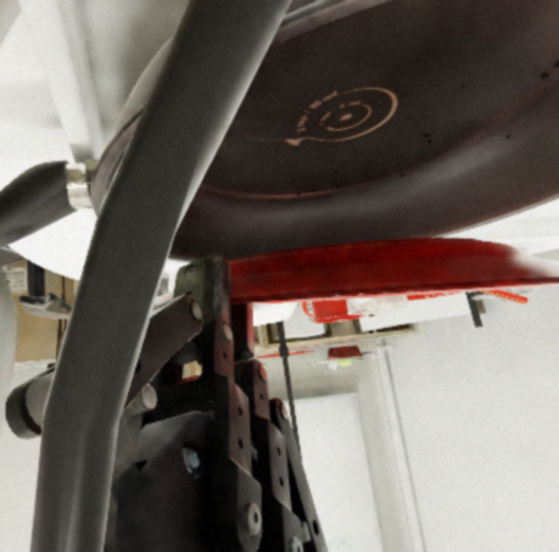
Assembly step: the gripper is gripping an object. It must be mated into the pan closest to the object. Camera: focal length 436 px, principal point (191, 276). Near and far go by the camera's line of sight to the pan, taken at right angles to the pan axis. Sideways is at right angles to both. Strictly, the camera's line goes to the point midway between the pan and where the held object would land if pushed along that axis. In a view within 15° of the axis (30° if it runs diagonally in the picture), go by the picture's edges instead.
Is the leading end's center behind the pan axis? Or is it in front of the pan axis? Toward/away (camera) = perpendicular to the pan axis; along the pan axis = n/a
behind

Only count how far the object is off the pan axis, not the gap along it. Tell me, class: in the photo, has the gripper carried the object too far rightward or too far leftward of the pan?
It has carried it too far leftward.

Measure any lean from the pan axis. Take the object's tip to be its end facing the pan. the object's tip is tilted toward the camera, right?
yes

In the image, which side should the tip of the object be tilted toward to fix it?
Left

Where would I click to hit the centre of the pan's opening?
(359, 197)

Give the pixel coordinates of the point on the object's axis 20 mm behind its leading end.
(340, 291)

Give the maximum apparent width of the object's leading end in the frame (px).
272 px

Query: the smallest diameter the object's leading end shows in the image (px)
24 px

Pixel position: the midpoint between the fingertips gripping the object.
(214, 280)

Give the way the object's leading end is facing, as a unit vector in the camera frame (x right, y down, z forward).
[-0.06, -1.00, 0.08]

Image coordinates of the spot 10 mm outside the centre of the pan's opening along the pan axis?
(362, 212)

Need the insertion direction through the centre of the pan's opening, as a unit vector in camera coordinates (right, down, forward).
[-0.10, -0.97, 0.23]

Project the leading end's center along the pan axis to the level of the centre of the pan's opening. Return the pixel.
(329, 210)
